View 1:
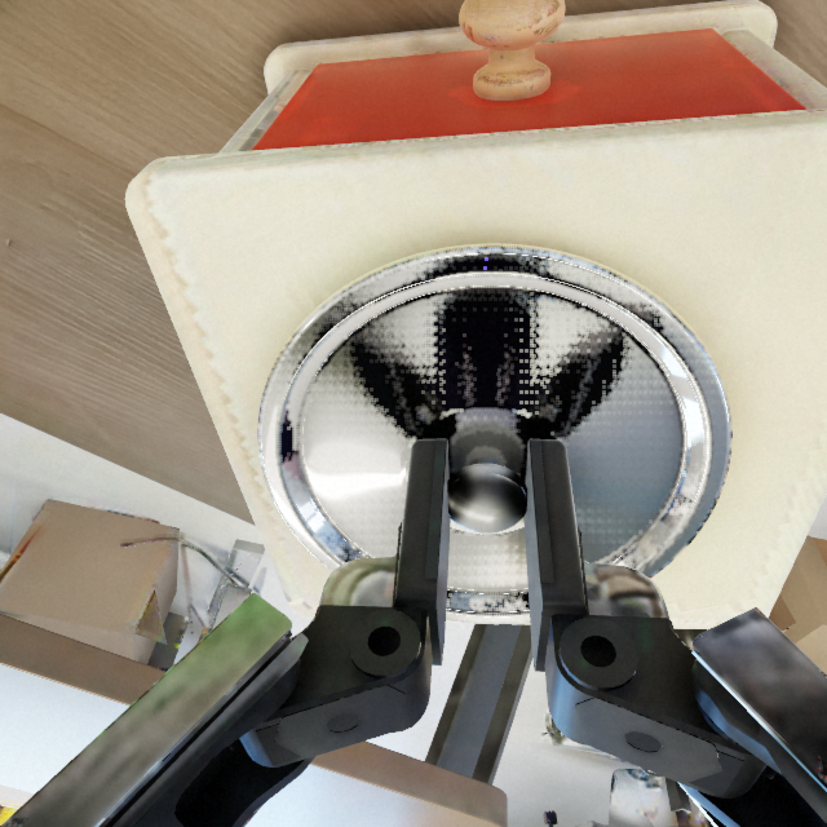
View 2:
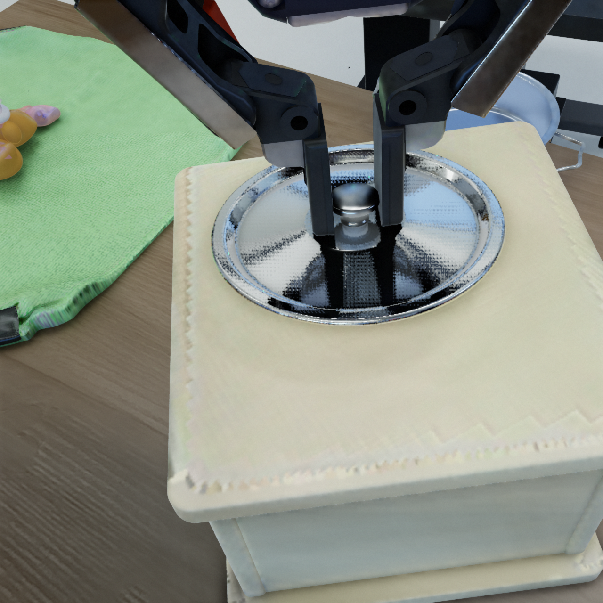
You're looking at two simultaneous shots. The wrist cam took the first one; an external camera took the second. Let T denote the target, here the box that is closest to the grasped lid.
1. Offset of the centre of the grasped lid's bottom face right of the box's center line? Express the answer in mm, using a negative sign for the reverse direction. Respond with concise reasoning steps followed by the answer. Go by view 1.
Leading end at [485, 462], box at [517, 461]
Gap along the axis ≈ 12.9 mm
Pushed straight on, it lands at [485, 422]
Its miss has a component of 31.0 px left
Scale that way ≈ 4.23 px/mm
Offset = 31.0 / 4.23 = 7.3 mm
Answer: -7.3

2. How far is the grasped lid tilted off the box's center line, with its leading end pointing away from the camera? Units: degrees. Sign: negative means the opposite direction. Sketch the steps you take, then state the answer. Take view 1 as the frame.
If it were straight, the grasped lid would be seen about 46° from end-on
It's seen about 38° from end-on
Its rear end leans 46 - 38 = 8° toward the camera, so its leading end points away from the camera
Answer: 8

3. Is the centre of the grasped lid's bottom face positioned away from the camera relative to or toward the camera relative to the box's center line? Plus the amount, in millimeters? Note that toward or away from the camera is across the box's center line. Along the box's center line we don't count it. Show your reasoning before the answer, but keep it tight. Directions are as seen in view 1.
View 1: leading end at [485, 462], box at [517, 461]
View 2: leading end at [355, 228], box at [383, 278]
Let g be the gap along the axis, d the offset away from view 1's camera, and s the offset to the right in view 1
s ≈ -7.3 mm
In view 1 it looks 0.1 mm out along the axis: 0.71 g + 0.7 d + 0.02 s = 0.1
In view 2 it looks 17.1 mm out along the axis: 0.66 g - 0.74 d + 0.12 s = 17.1
Solving: g = 12.9 mm, d = -12.8 mm
Answer: Toward, 12.8 mm
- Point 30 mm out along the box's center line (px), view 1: [521, 563]
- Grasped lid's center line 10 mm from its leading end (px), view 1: [485, 492]
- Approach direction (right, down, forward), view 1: [0.09, -0.66, 0.74]
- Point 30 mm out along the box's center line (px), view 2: [382, 215]
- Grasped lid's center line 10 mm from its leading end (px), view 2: [353, 204]
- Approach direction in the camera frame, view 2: [0.10, 0.63, 0.77]
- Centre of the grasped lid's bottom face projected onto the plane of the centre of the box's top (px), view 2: [356, 254]
